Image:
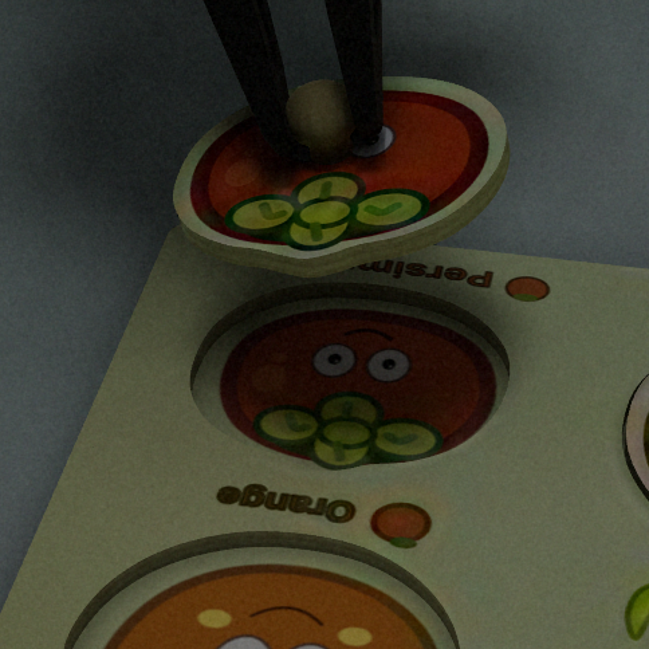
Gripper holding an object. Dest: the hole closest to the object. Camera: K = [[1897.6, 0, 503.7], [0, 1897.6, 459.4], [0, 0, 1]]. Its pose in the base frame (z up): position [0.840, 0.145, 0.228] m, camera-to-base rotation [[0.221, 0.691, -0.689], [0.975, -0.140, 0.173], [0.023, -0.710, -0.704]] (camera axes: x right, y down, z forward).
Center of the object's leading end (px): [344, 180]
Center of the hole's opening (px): [350, 369]
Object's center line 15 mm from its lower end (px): [322, 102]
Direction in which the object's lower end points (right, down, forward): [0.16, 0.70, 0.69]
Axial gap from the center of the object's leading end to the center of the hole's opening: 38.7 mm
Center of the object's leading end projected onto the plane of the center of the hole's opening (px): [352, 361]
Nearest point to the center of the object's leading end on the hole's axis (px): [342, 188]
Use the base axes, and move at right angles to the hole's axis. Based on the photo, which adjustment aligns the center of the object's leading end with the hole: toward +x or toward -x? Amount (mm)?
+x, 2.0 mm
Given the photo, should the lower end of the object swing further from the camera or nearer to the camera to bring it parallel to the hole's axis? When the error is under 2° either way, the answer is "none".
none
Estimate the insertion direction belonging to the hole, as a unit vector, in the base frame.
[0.00, 0.00, -1.00]
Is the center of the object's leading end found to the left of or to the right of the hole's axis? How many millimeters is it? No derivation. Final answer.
Right, 0.3 mm
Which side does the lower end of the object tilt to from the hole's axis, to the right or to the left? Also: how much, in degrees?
Right, 11°
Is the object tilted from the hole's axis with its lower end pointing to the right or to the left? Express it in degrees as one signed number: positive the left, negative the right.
-11
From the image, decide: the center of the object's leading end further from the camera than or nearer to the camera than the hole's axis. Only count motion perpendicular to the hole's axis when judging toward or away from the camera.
Further
